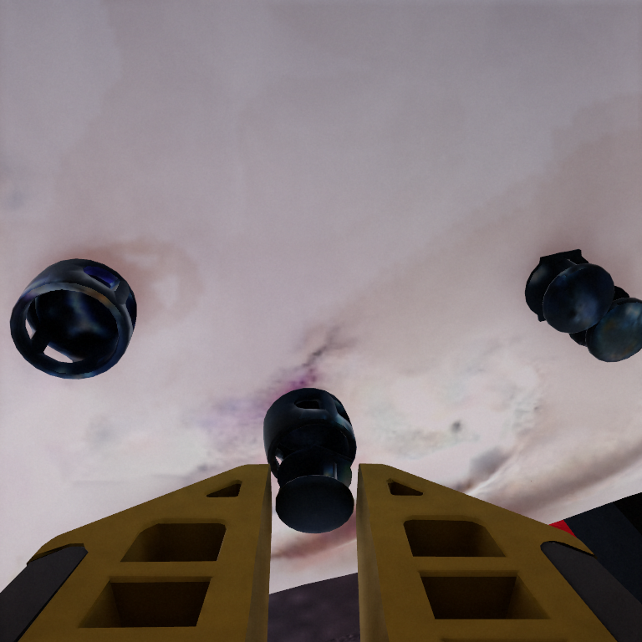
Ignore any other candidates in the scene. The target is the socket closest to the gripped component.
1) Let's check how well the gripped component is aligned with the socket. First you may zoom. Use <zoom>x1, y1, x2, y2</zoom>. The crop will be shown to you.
<zoom>270, 390, 420, 540</zoom>
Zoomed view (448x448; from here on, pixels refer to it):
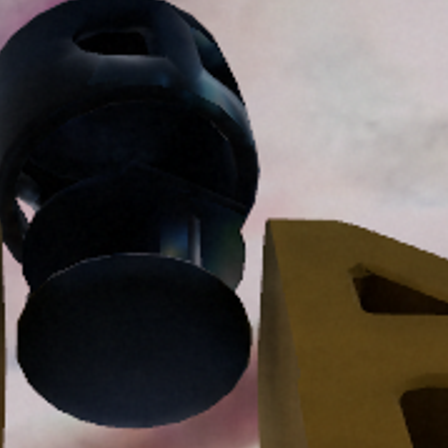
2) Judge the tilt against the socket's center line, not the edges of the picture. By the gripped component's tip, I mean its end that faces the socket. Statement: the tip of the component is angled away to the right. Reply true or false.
true
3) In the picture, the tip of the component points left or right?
right
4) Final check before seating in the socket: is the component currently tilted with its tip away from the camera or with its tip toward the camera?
It is tilted with its tip 4° toward the camera.
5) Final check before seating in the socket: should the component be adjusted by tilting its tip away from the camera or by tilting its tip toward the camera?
It should be adjusted by tilting its tip 4° away from the camera.
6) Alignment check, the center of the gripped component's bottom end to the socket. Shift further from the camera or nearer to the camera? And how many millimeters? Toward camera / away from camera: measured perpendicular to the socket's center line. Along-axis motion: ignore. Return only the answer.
2.5 mm nearer
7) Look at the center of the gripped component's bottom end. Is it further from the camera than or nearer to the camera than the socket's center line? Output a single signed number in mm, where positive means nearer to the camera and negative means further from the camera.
-2.5
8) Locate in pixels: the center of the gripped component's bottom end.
[133, 249]
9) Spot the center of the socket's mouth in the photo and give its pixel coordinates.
[128, 196]
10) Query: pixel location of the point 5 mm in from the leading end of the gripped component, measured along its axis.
[133, 317]
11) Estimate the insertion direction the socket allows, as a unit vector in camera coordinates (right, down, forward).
[-0.17, -0.43, 0.89]
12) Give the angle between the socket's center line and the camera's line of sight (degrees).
41
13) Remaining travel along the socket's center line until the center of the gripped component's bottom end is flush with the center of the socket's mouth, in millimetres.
1.7 mm
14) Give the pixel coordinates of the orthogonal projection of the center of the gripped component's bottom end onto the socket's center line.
[133, 215]
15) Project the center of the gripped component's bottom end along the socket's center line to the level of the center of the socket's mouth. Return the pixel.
[129, 230]
